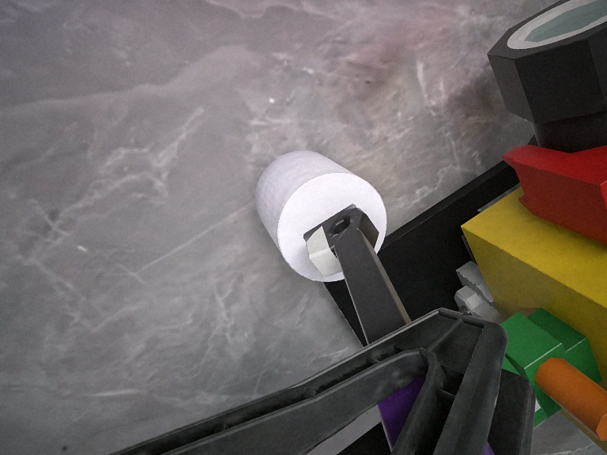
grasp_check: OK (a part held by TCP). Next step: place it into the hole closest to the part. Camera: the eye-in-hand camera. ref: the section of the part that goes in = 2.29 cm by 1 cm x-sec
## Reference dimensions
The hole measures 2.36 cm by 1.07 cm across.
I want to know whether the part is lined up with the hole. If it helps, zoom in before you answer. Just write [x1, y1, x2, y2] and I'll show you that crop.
[230, 160, 520, 450]
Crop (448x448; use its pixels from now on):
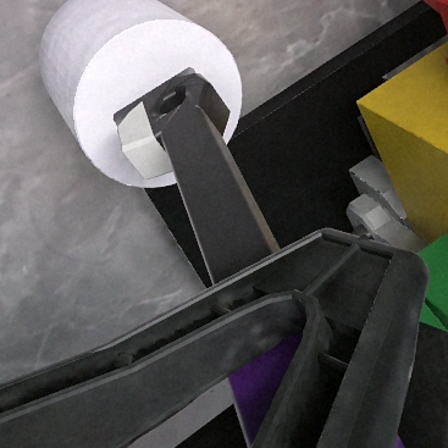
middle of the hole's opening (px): (161, 107)
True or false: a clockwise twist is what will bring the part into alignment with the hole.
True
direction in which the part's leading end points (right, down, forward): [-0.10, -0.41, 0.91]
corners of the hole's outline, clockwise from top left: (110, 115), (191, 64), (209, 99), (130, 148)
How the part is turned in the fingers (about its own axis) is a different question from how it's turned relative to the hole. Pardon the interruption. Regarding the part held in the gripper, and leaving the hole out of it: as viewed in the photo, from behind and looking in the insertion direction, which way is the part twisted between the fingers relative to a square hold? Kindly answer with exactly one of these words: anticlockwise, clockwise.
anticlockwise
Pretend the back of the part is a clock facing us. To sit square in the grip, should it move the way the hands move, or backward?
It should move the way the hands move, 6°.
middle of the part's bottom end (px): (167, 105)
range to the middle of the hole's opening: 19.0 cm
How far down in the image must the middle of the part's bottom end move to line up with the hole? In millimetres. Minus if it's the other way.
6
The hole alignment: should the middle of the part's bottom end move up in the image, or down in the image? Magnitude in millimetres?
down, 6 mm
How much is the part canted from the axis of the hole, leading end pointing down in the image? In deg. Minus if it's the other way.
-5
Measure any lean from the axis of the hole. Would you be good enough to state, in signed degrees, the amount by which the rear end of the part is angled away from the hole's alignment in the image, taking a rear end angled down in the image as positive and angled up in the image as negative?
+5°
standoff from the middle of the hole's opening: 17 mm
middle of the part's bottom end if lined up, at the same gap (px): (184, 130)
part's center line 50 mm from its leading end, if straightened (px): (266, 201)
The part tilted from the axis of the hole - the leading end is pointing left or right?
right
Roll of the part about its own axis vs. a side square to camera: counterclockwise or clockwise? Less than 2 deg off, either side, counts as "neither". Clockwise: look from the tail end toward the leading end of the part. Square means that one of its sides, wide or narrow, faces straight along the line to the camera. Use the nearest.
counterclockwise
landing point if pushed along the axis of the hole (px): (145, 83)
